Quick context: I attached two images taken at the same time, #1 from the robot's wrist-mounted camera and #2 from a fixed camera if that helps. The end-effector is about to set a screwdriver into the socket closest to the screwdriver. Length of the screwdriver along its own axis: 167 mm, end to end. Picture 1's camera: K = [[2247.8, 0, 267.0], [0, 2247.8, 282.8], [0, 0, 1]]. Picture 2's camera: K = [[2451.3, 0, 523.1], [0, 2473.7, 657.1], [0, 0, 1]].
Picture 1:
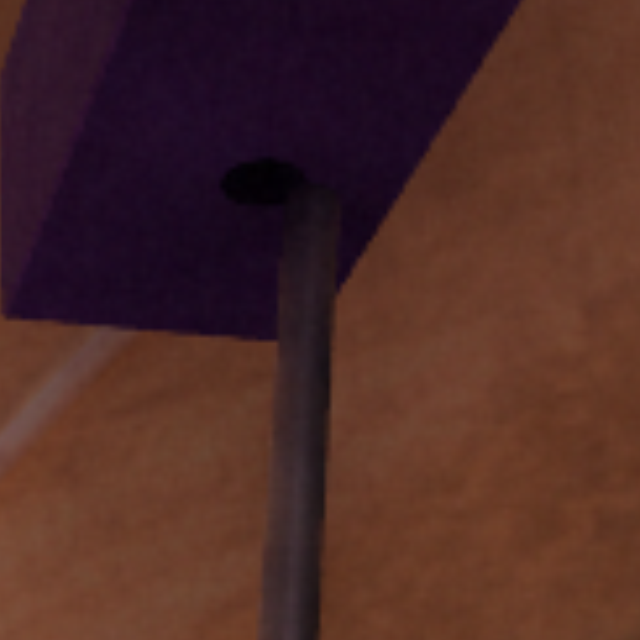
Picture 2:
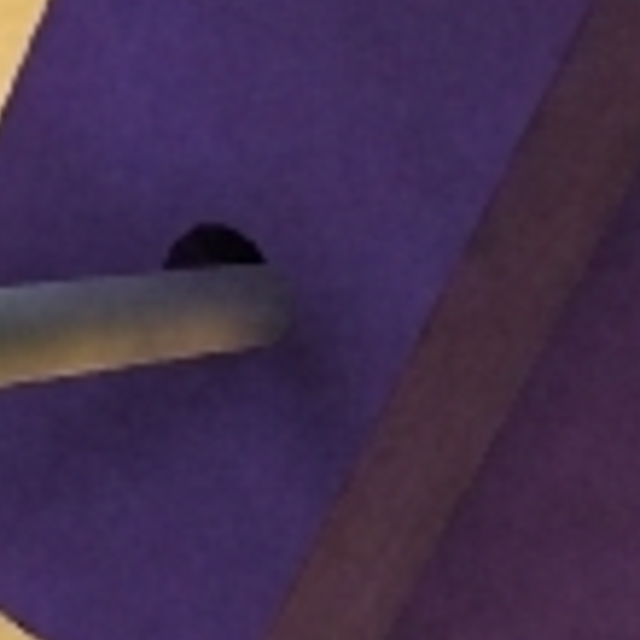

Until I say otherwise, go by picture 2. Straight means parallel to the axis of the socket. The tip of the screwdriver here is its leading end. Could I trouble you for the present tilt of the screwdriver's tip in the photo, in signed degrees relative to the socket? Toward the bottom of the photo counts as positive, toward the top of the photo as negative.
+4°
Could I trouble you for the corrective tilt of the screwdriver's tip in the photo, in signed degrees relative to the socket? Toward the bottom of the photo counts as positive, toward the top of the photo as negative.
-4°
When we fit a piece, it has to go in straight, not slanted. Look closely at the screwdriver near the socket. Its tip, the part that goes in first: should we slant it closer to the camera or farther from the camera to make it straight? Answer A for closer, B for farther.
B
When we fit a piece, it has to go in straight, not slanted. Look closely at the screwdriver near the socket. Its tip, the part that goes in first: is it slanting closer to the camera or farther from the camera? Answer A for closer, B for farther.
A
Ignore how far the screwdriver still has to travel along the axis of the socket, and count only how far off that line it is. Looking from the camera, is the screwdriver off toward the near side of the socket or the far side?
Near side
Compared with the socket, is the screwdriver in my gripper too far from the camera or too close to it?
It's too close to the camera.
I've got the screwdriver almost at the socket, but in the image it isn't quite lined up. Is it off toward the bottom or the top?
bottom
